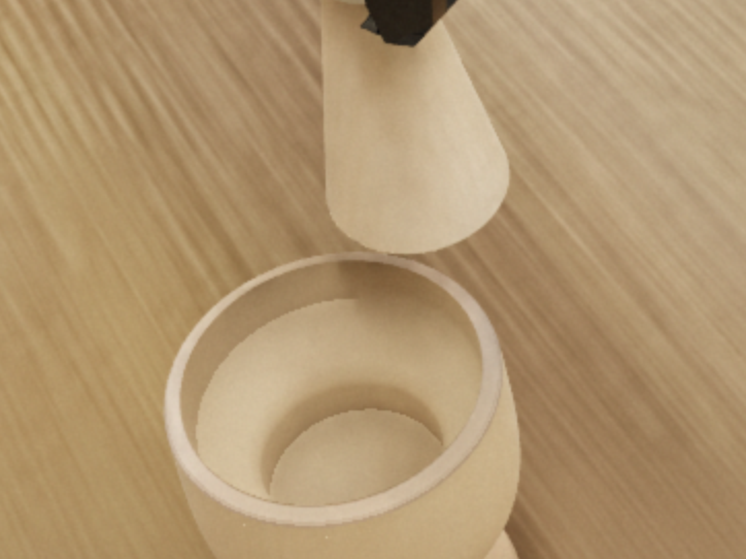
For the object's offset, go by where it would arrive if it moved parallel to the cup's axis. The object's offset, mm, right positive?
18.2 mm

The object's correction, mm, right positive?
-18.2 mm

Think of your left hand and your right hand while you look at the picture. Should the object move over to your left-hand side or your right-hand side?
It should move over to the left-hand side.

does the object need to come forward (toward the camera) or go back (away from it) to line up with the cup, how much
forward, 12.8 mm

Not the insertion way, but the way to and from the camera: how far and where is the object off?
12.8 mm too far from the camera

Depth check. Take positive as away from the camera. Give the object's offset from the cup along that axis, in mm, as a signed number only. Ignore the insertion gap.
+12.8

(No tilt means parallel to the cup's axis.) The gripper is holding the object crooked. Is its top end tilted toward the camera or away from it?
toward

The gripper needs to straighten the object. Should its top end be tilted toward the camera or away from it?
away
